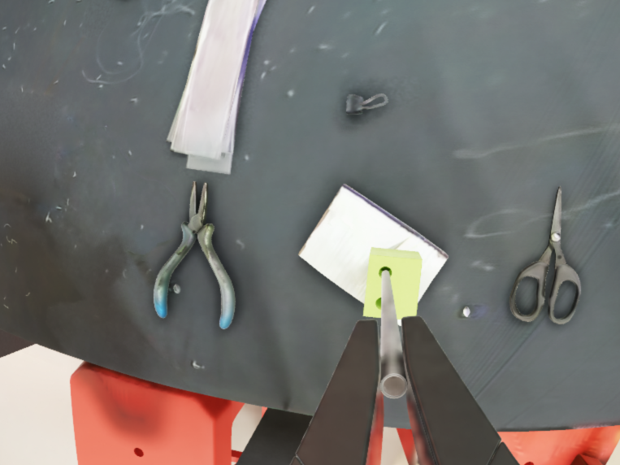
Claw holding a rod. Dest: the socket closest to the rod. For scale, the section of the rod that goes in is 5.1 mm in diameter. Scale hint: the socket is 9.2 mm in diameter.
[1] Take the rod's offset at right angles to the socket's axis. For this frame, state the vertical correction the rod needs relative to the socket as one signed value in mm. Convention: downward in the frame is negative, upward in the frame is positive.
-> -3.9 mm

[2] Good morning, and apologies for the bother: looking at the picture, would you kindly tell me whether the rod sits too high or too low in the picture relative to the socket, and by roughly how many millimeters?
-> Too high, by 3.9 mm

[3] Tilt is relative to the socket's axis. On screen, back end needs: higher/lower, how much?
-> Lower, 5°

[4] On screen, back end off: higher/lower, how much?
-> Higher, 5°

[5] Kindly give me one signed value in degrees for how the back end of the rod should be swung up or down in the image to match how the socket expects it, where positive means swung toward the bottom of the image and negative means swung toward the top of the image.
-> +5°
